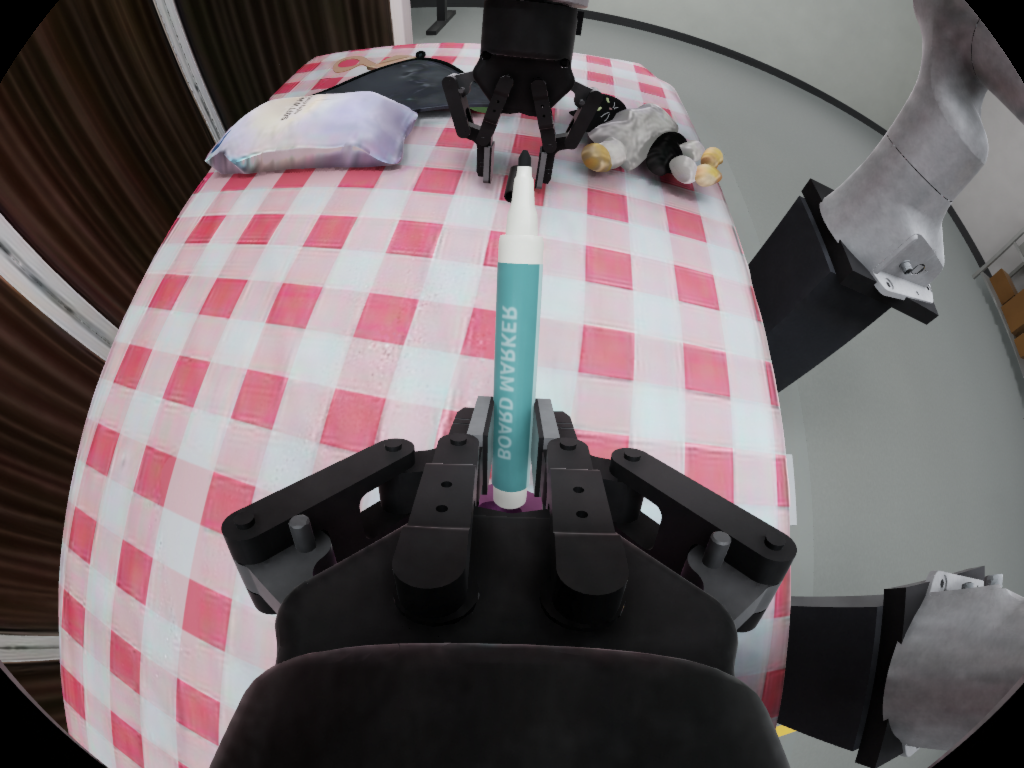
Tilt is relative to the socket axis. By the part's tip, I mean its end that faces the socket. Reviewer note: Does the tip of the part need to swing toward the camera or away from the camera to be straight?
The tip needs to swing 14° toward the camera.
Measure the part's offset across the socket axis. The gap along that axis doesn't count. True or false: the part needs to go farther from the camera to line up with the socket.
False
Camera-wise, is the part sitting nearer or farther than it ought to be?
farther
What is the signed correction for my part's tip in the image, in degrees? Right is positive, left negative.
-4°
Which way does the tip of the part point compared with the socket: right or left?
Right
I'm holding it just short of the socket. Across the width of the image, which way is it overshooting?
To the right.
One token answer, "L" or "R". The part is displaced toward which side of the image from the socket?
R
